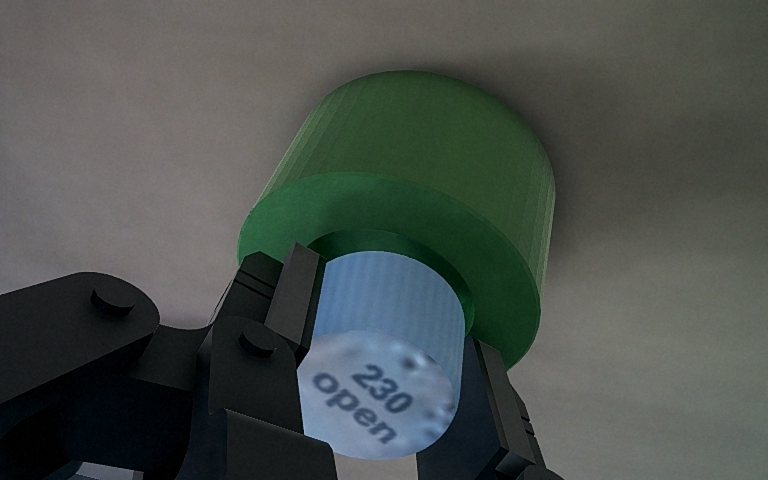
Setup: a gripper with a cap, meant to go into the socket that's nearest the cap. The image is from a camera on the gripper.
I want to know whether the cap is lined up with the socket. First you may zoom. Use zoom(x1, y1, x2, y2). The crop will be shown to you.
zoom(270, 120, 610, 460)
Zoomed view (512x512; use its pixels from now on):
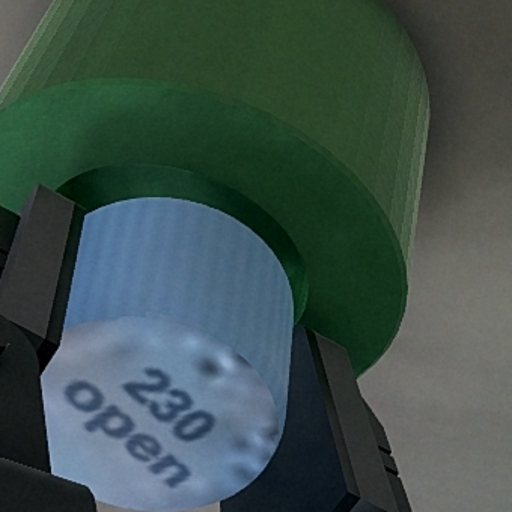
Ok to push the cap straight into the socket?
No. Tilt the cap's tail end 5 degrees to the left and 12 degrees away from the viewer, pivoting on its leading end. Then push it straight in.
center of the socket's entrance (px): x=168, y=269
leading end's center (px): x=165, y=299
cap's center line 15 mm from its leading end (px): x=151, y=377
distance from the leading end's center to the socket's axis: 0.0010 m
